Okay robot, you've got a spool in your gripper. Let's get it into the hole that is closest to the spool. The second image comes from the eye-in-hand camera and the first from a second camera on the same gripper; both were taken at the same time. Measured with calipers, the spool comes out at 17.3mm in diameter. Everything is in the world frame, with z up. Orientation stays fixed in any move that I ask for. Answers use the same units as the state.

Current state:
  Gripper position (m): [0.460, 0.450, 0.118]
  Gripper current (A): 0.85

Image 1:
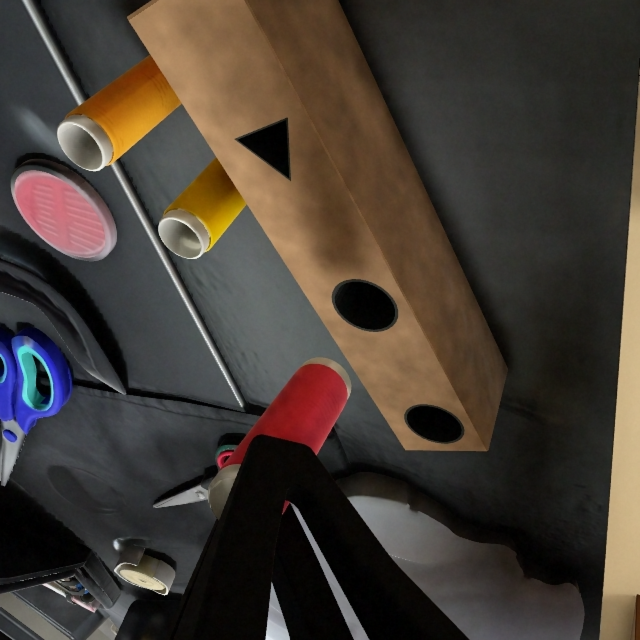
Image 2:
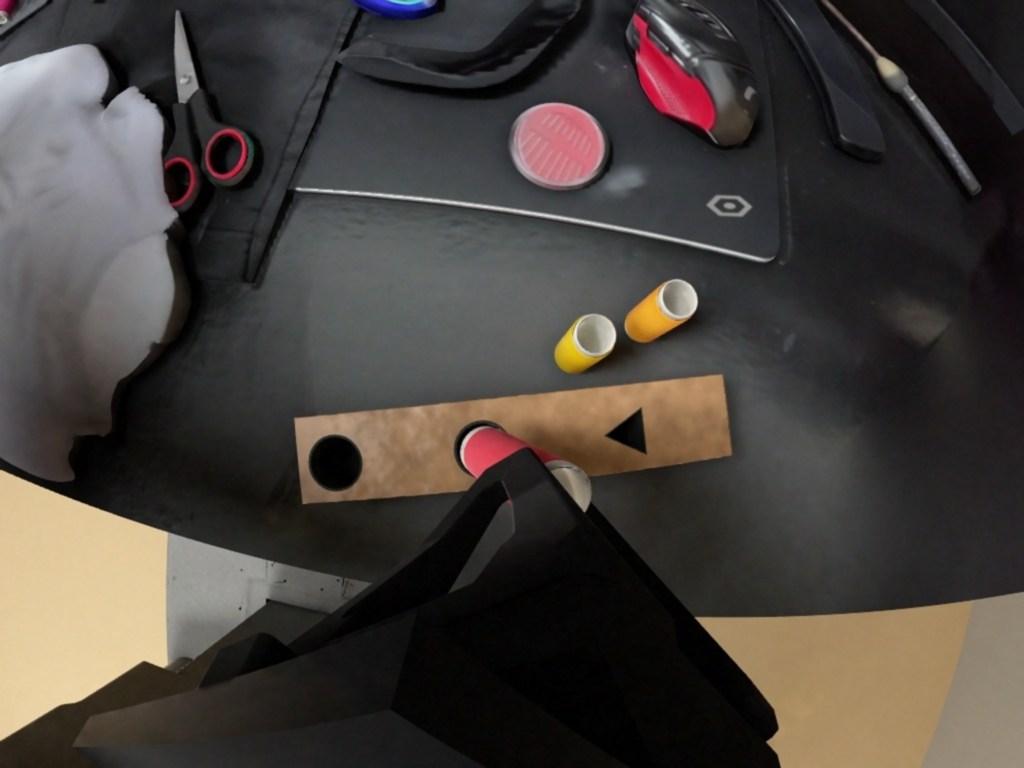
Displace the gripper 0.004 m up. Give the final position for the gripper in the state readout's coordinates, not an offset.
[0.460, 0.450, 0.122]
